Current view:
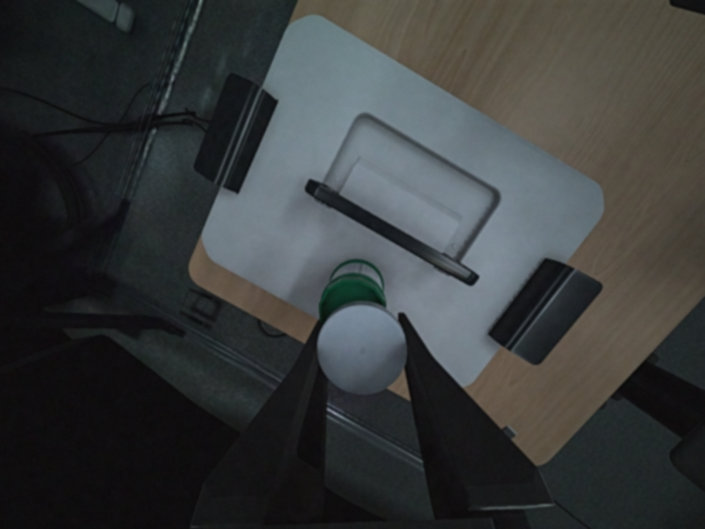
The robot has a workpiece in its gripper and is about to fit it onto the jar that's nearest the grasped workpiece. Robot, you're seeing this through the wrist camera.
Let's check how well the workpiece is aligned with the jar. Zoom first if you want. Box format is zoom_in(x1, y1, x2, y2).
zoom_in(280, 270, 440, 430)
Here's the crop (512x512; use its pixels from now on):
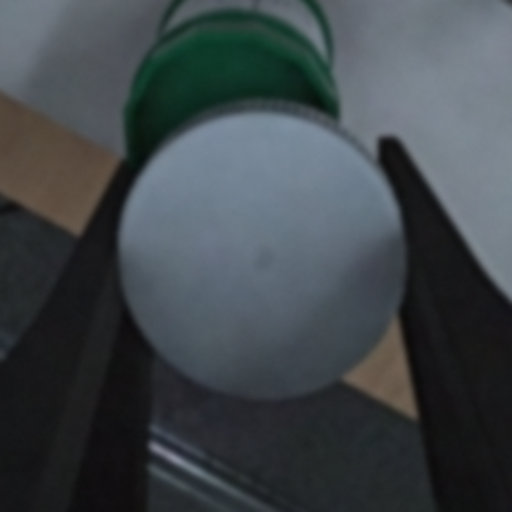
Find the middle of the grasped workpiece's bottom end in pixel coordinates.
[262, 234]
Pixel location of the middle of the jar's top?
[230, 135]
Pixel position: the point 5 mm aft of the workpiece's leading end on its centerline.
[261, 246]
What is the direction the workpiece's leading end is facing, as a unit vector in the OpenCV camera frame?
[0.08, -0.01, 1.00]
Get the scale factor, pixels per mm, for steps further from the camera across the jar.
5.9
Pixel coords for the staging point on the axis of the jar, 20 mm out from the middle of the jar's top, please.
[220, 193]
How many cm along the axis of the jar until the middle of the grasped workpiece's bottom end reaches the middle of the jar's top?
0.85 cm
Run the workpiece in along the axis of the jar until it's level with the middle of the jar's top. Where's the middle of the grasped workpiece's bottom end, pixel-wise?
[263, 207]
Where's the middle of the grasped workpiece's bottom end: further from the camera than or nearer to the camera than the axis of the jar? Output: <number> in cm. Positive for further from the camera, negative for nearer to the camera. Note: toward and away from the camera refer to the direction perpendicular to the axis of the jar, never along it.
1.16
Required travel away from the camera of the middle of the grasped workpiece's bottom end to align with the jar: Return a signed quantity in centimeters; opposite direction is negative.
-1.16
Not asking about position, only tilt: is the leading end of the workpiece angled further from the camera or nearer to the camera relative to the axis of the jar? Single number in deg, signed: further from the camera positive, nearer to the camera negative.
10
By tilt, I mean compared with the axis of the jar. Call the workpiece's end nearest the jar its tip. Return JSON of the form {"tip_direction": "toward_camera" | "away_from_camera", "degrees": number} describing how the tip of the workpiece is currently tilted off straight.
{"tip_direction": "away_from_camera", "degrees": 10}
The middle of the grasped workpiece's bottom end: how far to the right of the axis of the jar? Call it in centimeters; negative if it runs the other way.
0.65
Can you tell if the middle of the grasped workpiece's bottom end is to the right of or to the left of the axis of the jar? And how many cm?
right, 0.65 cm
